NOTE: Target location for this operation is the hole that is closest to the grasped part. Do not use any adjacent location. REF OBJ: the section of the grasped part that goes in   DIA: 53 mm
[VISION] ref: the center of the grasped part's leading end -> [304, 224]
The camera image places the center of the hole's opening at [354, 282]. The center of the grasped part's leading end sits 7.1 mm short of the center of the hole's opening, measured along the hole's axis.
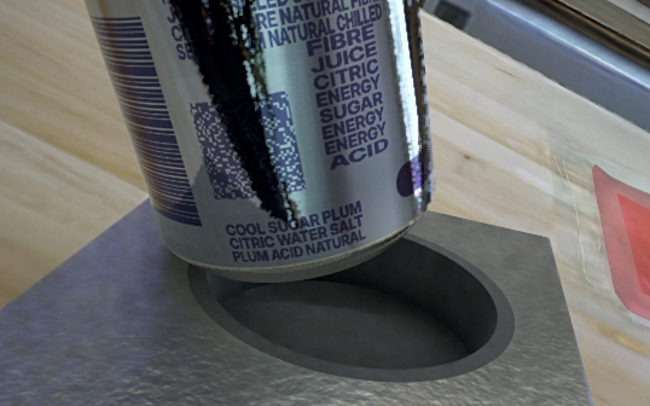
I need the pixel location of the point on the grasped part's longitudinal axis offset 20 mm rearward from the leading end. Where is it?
[283, 127]

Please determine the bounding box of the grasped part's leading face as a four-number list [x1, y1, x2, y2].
[187, 177, 421, 287]

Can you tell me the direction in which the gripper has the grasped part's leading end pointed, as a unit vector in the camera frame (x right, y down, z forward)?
[0.15, 0.85, 0.51]

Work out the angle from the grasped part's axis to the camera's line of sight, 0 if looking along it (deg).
65

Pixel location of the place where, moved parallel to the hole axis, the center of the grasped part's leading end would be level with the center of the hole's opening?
[299, 256]

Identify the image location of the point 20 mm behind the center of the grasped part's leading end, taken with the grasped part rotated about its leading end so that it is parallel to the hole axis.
[319, 126]

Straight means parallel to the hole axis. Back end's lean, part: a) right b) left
b

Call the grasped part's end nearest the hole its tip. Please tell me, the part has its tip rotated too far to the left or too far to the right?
Too far to the right.

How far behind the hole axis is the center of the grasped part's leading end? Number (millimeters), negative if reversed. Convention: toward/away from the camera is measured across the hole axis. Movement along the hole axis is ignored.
6.8

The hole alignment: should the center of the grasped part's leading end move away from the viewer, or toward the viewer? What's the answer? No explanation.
Toward

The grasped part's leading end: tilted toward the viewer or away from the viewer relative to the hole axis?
Away

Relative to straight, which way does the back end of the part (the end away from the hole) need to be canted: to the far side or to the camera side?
Far side

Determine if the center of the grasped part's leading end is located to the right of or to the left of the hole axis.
Left

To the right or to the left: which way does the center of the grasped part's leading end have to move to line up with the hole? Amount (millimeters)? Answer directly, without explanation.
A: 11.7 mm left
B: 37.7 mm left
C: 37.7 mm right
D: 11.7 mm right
D
